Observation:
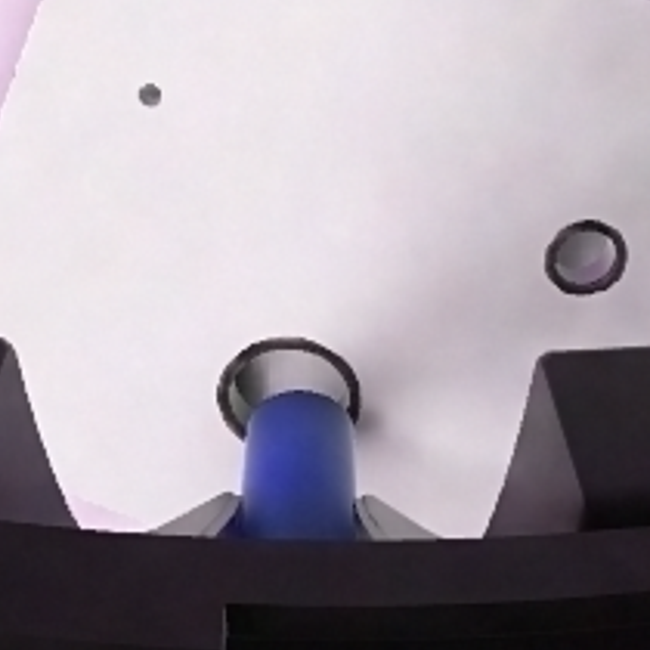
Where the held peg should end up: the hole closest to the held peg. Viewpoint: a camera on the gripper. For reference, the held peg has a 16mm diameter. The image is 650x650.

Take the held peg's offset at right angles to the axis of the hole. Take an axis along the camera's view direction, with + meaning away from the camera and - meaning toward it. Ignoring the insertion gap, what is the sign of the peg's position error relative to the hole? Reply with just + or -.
+
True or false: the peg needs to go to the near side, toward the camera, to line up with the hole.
True
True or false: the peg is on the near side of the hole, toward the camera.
False
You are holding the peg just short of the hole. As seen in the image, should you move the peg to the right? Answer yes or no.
No
